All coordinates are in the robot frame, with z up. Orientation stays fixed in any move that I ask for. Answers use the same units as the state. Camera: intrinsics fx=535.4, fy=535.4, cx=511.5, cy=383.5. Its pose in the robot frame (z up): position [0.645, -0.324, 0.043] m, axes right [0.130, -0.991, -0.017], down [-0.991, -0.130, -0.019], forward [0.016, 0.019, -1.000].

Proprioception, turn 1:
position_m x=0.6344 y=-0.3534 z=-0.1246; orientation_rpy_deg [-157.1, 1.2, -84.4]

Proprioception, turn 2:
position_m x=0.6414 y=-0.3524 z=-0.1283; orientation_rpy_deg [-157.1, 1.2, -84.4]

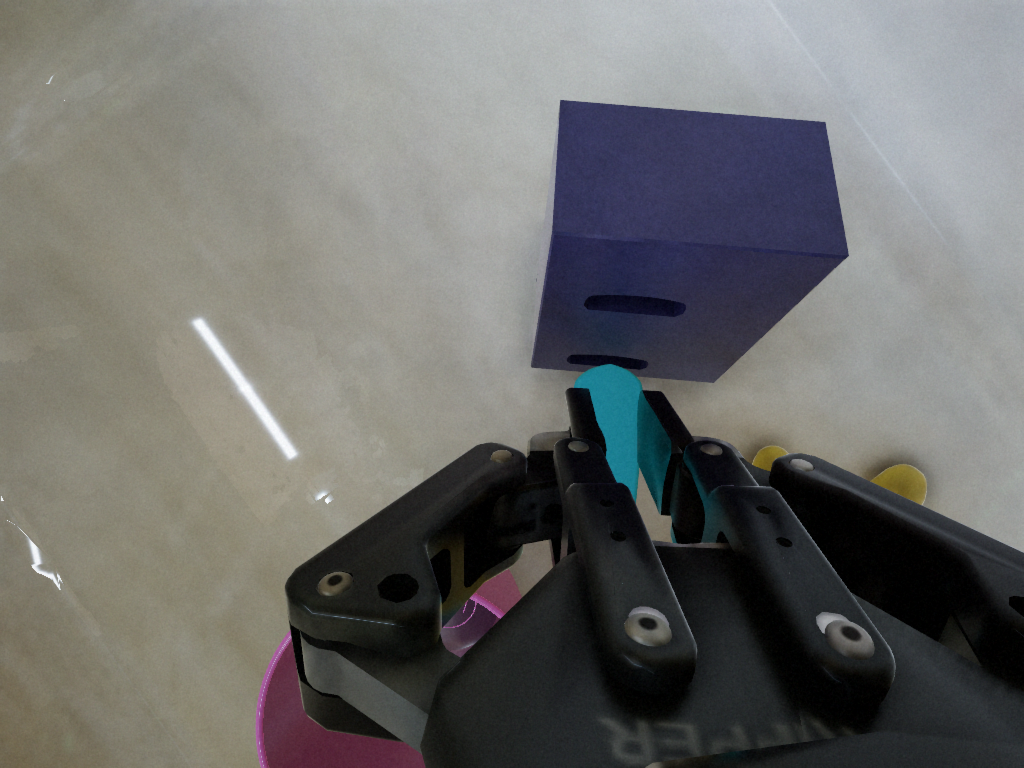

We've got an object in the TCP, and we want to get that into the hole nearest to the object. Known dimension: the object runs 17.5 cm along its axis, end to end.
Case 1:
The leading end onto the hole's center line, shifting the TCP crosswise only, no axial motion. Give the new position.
x=0.6401 y=-0.3528 z=-0.1319
